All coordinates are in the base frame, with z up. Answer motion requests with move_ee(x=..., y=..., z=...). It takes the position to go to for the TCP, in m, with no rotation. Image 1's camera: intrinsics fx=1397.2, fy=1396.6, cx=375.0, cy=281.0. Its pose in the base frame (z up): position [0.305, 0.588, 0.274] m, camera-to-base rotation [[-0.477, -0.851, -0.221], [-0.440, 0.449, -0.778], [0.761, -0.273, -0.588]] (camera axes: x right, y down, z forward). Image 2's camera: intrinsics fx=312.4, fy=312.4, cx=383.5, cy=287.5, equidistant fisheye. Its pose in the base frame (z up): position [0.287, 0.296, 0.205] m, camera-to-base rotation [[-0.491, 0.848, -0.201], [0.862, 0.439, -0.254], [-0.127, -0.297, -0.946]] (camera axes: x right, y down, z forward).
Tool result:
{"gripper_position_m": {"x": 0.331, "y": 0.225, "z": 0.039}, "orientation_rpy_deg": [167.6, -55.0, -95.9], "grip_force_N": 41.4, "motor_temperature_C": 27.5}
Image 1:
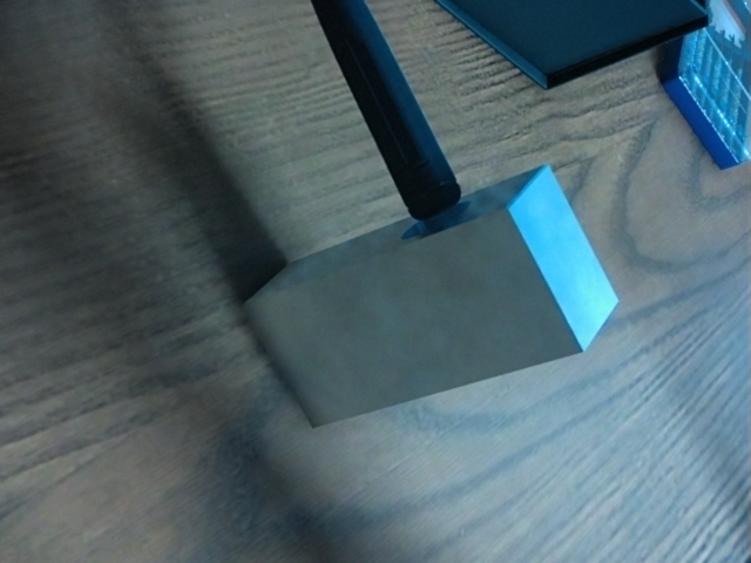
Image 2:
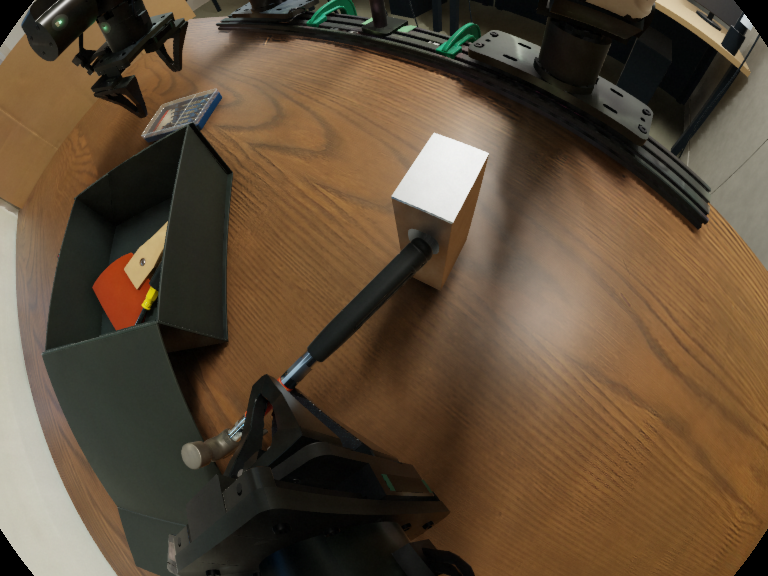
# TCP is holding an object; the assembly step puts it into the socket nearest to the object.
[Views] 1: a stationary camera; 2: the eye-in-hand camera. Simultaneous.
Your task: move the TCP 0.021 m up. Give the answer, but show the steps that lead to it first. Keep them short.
Now at {"x": 0.331, "y": 0.225, "z": 0.039}
Move by {"x": 0.000, "y": 0.000, "z": 0.021}
x: 0.331 + 0.000 = 0.331
y: 0.225 + 0.000 = 0.225
z: 0.039 + 0.021 = 0.060
Final answer: move_ee(x=0.331, y=0.225, z=0.060)
